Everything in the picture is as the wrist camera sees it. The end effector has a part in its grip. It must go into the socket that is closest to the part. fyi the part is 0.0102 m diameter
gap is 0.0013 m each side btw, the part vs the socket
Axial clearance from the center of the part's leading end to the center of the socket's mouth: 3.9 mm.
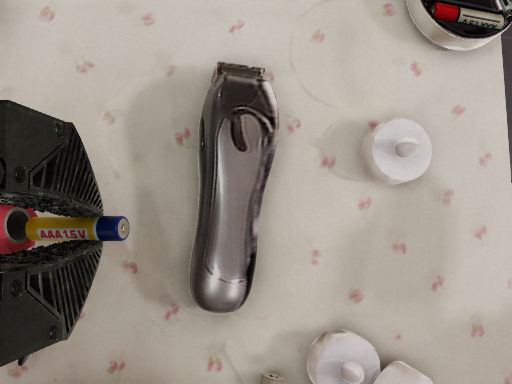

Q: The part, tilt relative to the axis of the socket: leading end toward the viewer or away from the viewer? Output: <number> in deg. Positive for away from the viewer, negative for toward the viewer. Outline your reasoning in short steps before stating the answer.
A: If it were straight, the part would be seen about 49° from end-on
It's seen about 49° from end-on
Its tail end leans 49 - 49 = 0°
Answer: 0
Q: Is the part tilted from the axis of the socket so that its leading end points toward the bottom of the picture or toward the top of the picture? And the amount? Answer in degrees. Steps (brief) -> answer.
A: Leading end at (32, 228)
30 mm back along its center line: (94, 228)
If it were straight, that would be at (94, 224)
The difference has a component of 4.4 px toward the bottom of the picture
At about 2.47 px/mm, that's 4.4 / 2.47 = 1.8 mm
Its tail end leans asin(1.8 / 30) = 3° that way, so its leading end points toward the top of the picture
Answer: 3° up
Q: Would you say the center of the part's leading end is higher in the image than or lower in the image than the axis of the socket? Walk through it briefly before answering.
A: Leading end at (32, 228), socket at (18, 225)
Gap along the axis ≈ 3.9 mm
Pushed straight in, it lands at (25, 229)
Its miss has a component of 4.5 px toward the bottom of the picture
Scale that way ≈ 2.38 px/mm
Offset = 4.5 / 2.38 = 1.9 mm
Answer: Lower
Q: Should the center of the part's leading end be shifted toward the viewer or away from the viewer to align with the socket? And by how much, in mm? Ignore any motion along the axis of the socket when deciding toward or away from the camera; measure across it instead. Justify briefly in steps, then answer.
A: Leading end at (32, 228), socket at (18, 225)
Gap along the axis ≈ 3.9 mm
Pushed straight in, it lands at (25, 229)
Its miss has a component of 6.6 px away from the viewer
Scale that way ≈ 1.77 px/mm
Offset = 6.6 / 1.77 = 3.7 mm
Answer: 3.7 mm toward
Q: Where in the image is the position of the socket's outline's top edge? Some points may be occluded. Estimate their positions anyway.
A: (17, 210)
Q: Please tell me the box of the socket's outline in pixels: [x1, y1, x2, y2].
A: [6, 210, 29, 240]
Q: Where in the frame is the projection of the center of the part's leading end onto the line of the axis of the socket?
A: (26, 224)
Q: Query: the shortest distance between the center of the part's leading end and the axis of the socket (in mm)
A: 4.2
